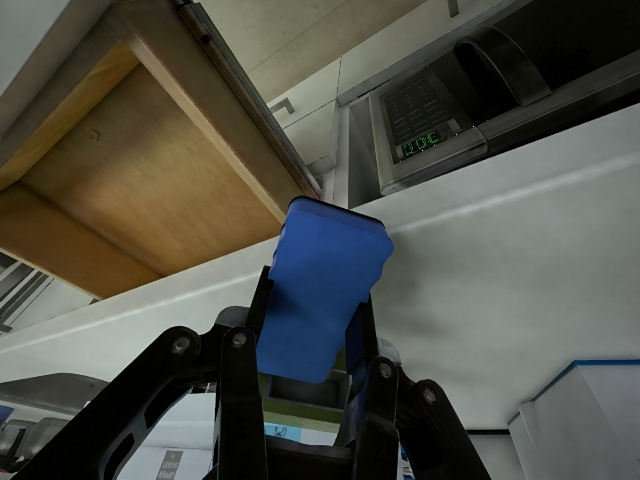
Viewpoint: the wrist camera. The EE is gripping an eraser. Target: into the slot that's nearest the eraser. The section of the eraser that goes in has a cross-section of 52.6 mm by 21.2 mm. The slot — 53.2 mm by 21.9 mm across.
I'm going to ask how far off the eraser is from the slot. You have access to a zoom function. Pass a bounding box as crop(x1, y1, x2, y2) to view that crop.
crop(140, 160, 420, 440)
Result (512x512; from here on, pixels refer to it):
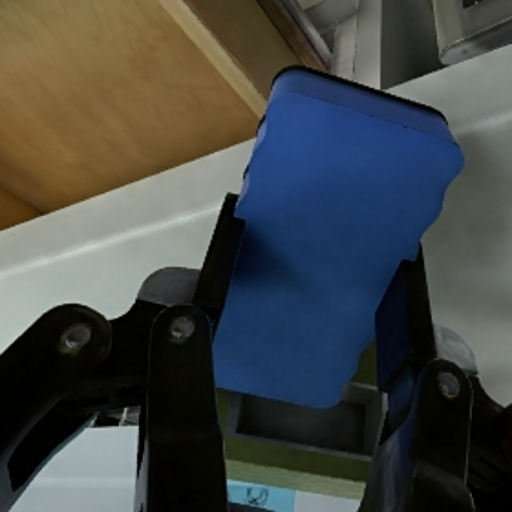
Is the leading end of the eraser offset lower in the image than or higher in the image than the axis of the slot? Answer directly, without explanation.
higher
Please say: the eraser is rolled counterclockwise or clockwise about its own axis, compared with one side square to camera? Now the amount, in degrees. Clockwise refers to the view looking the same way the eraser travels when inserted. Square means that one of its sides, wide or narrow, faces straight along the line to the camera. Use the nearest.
counterclockwise, 12.7°
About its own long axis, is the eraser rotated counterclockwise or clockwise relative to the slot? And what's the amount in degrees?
clockwise, 0.8°
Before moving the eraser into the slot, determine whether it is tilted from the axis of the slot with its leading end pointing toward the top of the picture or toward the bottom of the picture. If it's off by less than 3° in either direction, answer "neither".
down
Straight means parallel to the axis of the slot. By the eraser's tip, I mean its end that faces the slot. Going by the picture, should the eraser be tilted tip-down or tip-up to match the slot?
tip-up
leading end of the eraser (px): [264, 370]
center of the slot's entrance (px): [313, 410]
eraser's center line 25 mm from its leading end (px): [284, 320]
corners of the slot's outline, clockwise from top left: [247, 364], [383, 391], [382, 458], [233, 432]
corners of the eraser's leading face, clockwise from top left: [206, 331], [326, 359], [326, 411], [192, 383]
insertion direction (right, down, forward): [-0.29, 0.65, 0.71]
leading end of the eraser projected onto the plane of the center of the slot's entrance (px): [260, 376]
